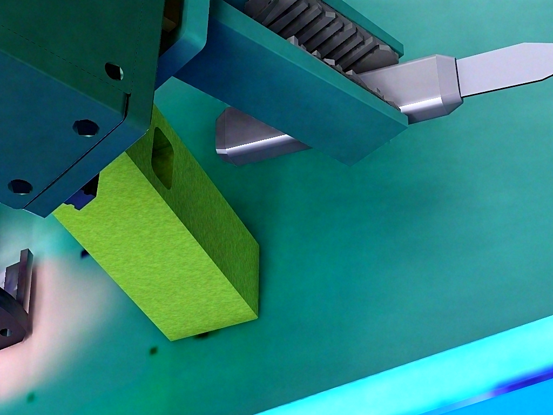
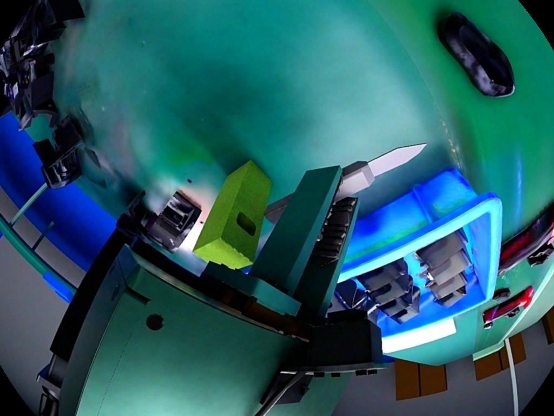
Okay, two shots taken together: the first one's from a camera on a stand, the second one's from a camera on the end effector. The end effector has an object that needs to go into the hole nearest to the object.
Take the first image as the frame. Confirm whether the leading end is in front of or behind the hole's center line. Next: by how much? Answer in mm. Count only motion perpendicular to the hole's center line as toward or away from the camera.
in front, 3.7 mm
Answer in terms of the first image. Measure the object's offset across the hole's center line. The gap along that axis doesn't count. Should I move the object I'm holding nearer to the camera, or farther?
I should move it farther.
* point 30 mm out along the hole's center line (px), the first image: (247, 131)
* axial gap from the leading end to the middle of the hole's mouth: 22.0 mm
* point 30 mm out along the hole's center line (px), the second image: (277, 208)
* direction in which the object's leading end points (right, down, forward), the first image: [-0.93, 0.21, 0.32]
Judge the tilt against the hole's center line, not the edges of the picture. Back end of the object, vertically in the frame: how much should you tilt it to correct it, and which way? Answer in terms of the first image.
3°, up
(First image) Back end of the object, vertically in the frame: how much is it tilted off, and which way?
3°, down
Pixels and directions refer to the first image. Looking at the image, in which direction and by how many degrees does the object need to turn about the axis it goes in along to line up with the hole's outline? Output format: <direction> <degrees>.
clockwise 10
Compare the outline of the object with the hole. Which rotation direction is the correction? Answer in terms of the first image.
Clockwise
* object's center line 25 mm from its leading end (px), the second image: (300, 203)
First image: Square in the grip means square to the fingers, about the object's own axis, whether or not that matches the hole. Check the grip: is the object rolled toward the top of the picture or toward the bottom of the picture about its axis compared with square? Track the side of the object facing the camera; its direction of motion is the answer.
down
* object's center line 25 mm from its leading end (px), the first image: (295, 121)
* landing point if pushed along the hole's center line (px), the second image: (248, 228)
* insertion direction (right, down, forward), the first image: [-0.91, 0.27, 0.32]
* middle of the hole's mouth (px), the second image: (246, 224)
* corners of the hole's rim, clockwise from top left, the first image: (155, 122), (174, 148), (170, 194), (150, 168)
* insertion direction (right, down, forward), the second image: [-0.78, 0.39, 0.49]
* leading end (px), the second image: (270, 217)
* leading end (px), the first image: (220, 139)
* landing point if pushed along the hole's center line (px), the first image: (158, 159)
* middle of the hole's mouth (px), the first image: (162, 158)
